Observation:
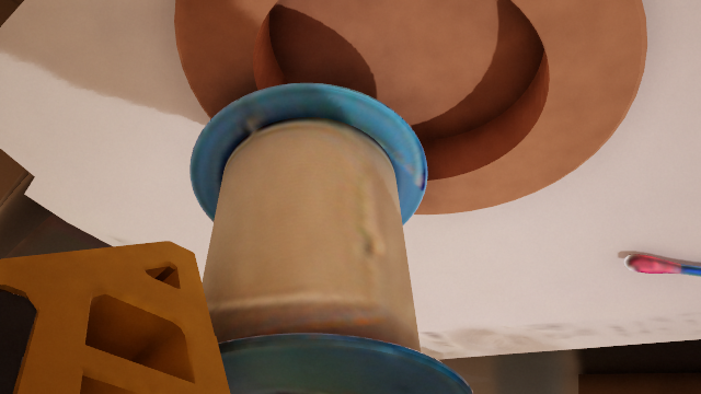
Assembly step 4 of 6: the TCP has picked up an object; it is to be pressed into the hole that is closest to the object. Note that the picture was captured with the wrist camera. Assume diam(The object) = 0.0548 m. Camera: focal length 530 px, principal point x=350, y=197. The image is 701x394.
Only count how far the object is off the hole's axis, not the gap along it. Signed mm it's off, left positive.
14.4 mm

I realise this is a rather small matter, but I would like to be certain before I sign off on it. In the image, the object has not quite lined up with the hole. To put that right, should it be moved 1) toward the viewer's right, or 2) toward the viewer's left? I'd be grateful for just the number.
1

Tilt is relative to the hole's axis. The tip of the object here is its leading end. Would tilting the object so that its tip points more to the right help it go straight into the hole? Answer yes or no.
yes

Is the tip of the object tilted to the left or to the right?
The tip is tilted to the left.

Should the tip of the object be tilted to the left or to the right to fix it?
The tip should be tilted to the right.

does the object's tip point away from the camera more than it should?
yes

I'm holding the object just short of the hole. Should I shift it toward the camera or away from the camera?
I should shift it toward the camera.

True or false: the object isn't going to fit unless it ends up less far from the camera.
True
